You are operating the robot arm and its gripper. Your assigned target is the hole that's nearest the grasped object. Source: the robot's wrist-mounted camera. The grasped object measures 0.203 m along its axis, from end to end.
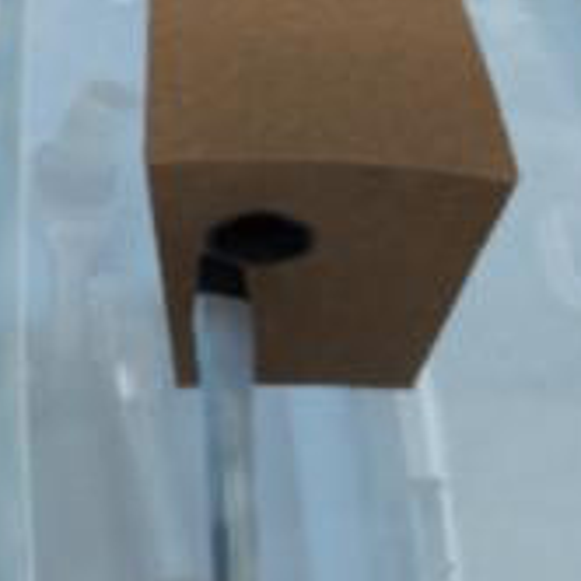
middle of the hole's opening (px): [261, 240]
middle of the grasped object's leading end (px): [220, 260]
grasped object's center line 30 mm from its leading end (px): [232, 494]
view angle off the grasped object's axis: 53°
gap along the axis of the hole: 2.7 mm
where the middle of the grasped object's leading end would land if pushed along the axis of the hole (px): [219, 243]
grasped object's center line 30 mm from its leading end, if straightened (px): [229, 493]
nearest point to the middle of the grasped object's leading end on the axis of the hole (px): [262, 257]

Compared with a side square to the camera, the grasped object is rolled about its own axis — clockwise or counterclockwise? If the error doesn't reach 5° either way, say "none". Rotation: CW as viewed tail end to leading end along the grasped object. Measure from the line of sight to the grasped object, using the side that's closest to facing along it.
clockwise
